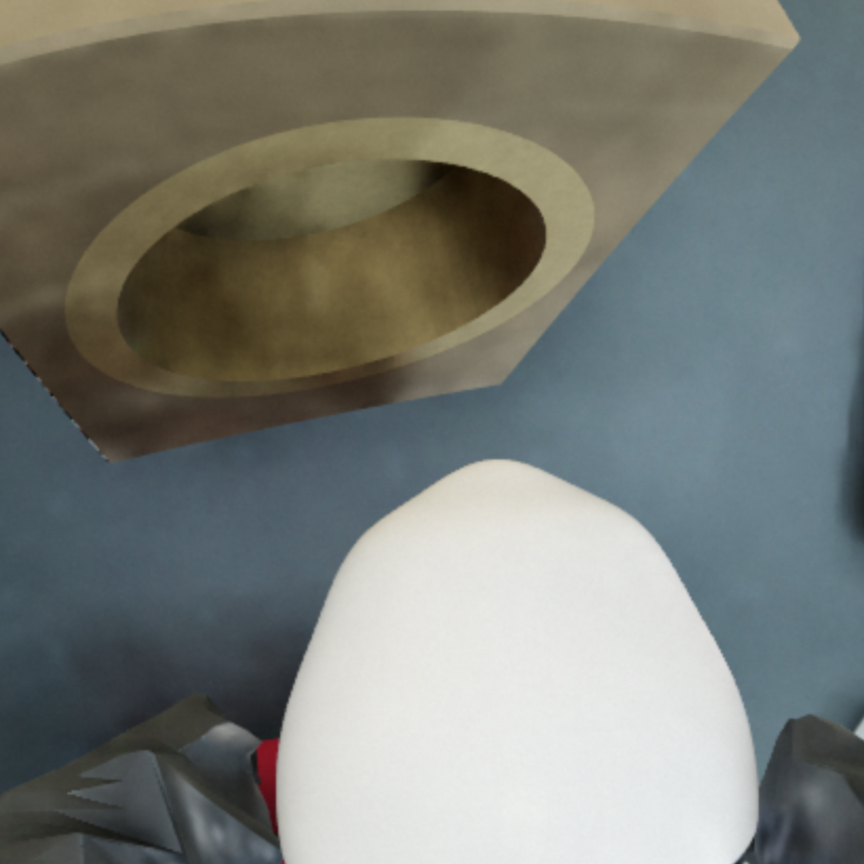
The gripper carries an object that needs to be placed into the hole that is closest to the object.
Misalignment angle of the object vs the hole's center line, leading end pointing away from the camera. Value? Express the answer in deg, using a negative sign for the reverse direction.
-2

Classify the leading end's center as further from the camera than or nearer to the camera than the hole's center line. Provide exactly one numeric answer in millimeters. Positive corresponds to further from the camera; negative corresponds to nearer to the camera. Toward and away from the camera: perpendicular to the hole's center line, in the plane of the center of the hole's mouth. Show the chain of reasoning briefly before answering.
Leading end at (492, 460), hole at (335, 293)
Gap along the axis ≈ 19.3 mm
Pushed straight in, it lands at (437, 255)
Its miss has a component of 12.2 px nearer to the camera
Scale that way ≈ 4.92 px/mm
Offset = 12.2 / 4.92 = 2.5 mm
Final answer: -2.5
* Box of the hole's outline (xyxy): [116, 160, 545, 381]
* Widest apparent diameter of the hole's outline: 437 px
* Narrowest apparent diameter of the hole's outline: 202 px
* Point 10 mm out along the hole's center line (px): (356, 393)
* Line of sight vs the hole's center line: 64 degrees
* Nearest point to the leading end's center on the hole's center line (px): (381, 495)
